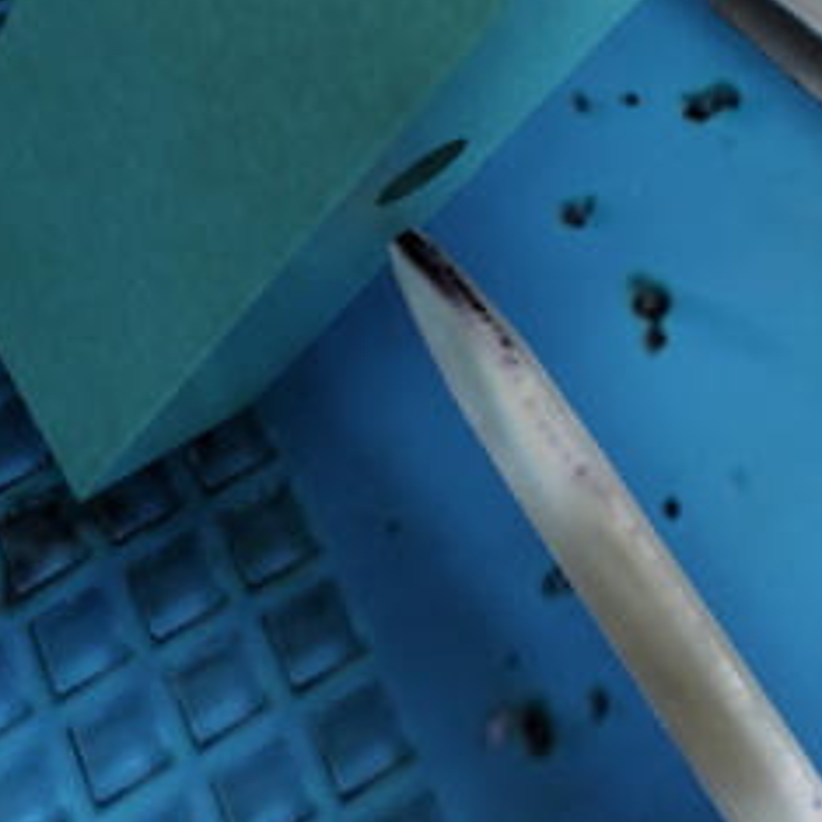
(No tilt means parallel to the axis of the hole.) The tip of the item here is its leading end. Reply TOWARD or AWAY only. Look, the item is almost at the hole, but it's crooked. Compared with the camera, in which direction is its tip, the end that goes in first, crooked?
TOWARD

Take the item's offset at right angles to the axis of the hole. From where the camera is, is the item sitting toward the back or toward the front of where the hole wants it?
back

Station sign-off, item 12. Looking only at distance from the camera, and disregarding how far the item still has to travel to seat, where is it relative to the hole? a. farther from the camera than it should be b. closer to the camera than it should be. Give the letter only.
a

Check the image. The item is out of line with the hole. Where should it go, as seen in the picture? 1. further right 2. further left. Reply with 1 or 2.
1

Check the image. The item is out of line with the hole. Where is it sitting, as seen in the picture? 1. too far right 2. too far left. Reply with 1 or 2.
2

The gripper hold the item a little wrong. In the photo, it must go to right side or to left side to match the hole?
Right side
